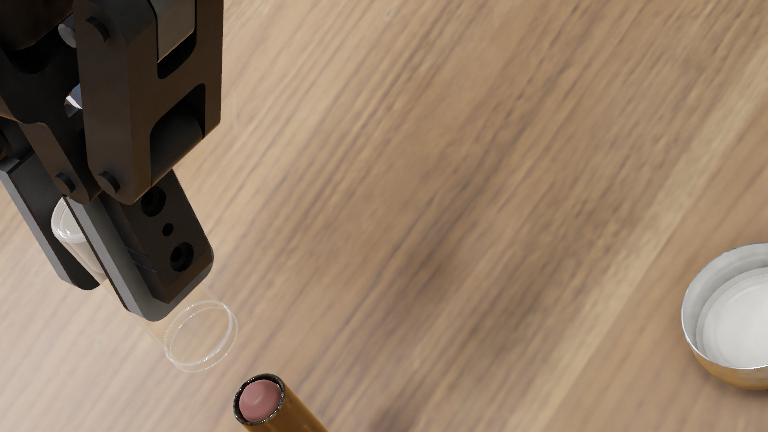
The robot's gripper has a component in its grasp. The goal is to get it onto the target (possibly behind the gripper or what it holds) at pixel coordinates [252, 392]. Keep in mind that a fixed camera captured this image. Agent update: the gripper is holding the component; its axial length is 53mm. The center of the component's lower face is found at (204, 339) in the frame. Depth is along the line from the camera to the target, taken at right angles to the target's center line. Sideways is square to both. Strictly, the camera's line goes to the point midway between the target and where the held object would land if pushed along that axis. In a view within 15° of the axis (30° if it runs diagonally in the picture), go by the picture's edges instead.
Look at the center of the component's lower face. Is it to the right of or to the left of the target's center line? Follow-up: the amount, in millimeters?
0.3 mm right
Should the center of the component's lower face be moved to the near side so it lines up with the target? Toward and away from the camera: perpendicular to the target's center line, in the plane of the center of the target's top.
no
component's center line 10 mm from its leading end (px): (183, 316)
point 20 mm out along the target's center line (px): (213, 351)
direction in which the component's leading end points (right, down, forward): [0.41, 0.58, 0.70]
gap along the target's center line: 32.1 mm
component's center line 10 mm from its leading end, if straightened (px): (182, 317)
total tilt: 1.0 degrees
